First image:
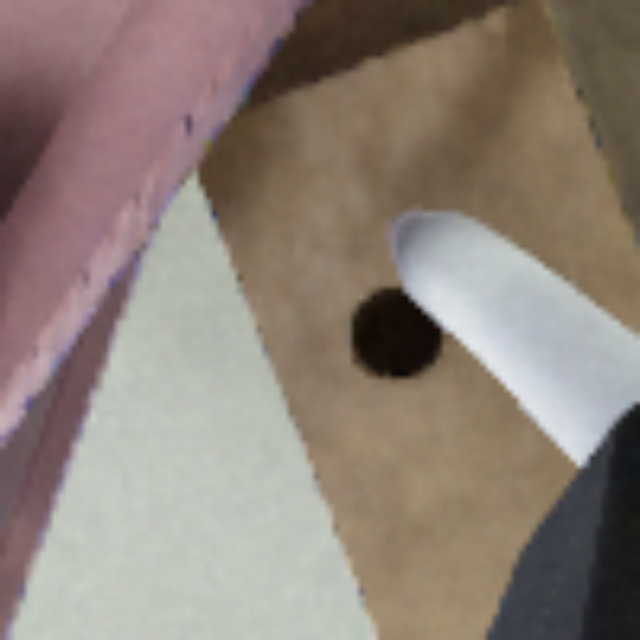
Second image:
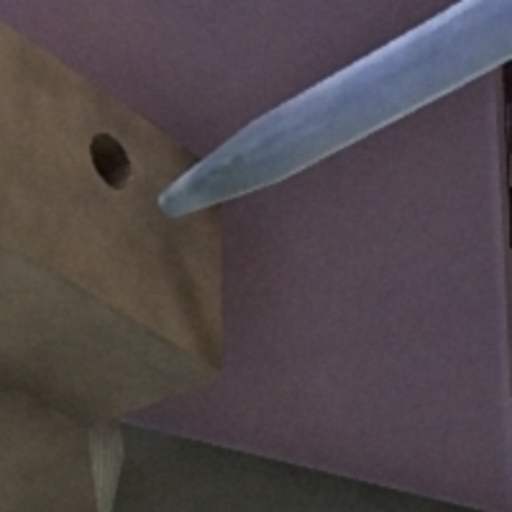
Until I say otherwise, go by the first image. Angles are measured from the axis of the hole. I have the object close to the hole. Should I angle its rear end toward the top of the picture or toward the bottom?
Top
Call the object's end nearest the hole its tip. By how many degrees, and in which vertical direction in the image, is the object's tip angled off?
8° up
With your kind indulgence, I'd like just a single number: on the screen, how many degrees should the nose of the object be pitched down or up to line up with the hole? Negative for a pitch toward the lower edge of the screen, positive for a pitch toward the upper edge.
-8°
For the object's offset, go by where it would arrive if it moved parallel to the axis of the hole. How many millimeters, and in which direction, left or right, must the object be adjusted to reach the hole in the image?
1.1 mm, left
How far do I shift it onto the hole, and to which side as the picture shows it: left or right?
1.1 mm to the left
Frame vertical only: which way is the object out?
Toward the top
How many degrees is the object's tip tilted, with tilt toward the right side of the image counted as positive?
-10°
